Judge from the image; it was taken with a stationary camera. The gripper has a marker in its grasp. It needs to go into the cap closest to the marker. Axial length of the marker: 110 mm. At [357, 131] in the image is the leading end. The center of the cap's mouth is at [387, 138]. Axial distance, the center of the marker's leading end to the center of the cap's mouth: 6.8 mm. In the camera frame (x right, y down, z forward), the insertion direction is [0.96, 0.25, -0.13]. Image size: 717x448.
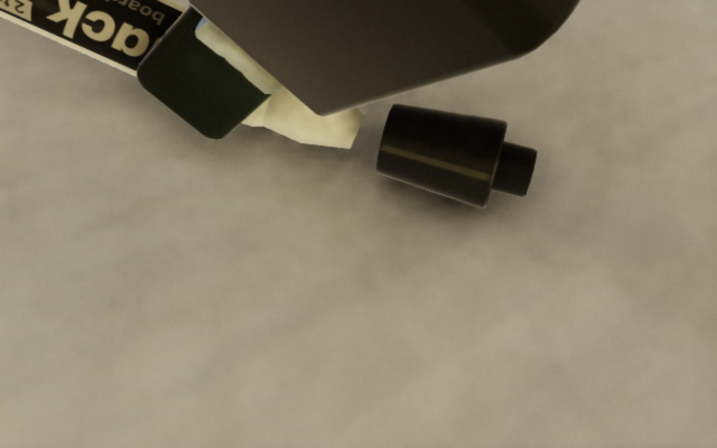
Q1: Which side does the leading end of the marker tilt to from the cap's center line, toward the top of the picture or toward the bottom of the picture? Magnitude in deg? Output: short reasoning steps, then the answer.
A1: Leading end at [357, 131]
50 mm back along its center line: [138, 31]
If it were straight, that would be at [138, 77]
The difference has a component of 43.7 px toward the top of the picture
At about 4.73 px/mm, that's 43.7 / 4.73 = 9.2 mm
Its rear end leans asin(9.2 / 50) = 11° that way, so its leading end points toward the bottom of the picture
Answer: down, 11°
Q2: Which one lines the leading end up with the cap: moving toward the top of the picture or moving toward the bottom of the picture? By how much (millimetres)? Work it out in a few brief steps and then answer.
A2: Leading end at [357, 131], cap at [387, 138]
Gap along the axis ≈ 6.8 mm
Pushed straight in, it lands at [388, 139]
Its miss has a component of 0.1 px toward the bottom of the picture
Scale that way ≈ 4.82 px/mm
Offset = 0.1 / 4.82 = 0.0 mm
Answer: 0.0 mm
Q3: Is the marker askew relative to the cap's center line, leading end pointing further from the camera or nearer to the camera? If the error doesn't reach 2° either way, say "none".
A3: further
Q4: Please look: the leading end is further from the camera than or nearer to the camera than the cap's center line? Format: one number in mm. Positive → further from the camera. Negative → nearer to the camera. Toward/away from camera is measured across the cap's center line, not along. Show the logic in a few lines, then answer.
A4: Leading end at [357, 131], cap at [387, 138]
Gap along the axis ≈ 6.8 mm
Pushed straight in, it lands at [388, 139]
Its miss has a component of 1.4 px further from the camera
Scale that way ≈ 0.56 px/mm
Offset = 1.4 / 0.56 = 2.5 mm
Answer: 2.5
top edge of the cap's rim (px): [396, 104]
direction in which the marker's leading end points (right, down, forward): [0.91, 0.41, 0.05]
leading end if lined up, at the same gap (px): [356, 130]
